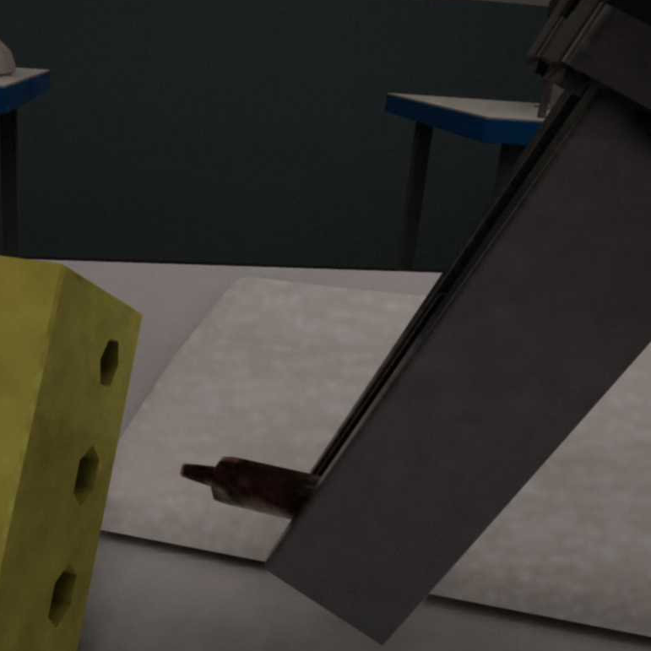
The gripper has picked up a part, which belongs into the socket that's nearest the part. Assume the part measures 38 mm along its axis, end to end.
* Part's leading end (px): (182, 469)
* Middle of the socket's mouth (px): (86, 475)
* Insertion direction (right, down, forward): [-0.98, -0.13, 0.17]
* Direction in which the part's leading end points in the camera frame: [-0.96, -0.15, 0.25]
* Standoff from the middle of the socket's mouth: 17 mm
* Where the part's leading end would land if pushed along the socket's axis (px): (96, 454)
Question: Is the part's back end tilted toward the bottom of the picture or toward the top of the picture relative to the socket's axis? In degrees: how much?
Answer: Down, 2 degrees
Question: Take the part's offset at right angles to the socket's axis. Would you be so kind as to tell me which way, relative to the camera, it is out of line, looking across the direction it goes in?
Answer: Away from the camera
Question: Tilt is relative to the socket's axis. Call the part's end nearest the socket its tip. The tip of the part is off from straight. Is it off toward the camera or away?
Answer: away
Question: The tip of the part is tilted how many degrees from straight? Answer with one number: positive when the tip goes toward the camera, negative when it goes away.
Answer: -4°
